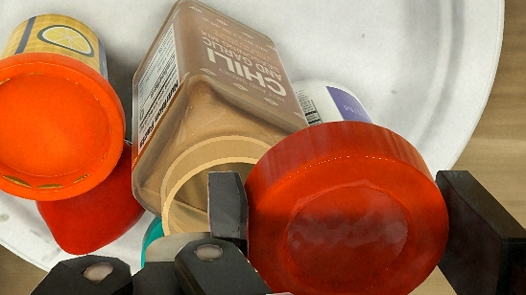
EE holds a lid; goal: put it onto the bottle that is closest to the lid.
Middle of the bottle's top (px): (233, 217)
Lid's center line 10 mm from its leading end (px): (344, 230)
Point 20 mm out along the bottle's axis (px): (243, 266)
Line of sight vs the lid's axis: 36°
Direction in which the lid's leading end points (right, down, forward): [-0.04, -0.49, 0.87]
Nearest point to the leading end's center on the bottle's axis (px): (242, 265)
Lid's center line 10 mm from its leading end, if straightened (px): (347, 230)
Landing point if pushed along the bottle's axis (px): (317, 161)
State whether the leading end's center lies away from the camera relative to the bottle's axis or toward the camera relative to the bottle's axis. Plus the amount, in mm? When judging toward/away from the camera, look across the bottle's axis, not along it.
Toward, 9 mm
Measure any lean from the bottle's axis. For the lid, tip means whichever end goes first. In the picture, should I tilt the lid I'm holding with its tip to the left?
Yes
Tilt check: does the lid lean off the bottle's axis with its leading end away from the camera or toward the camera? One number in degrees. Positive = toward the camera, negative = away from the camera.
-1
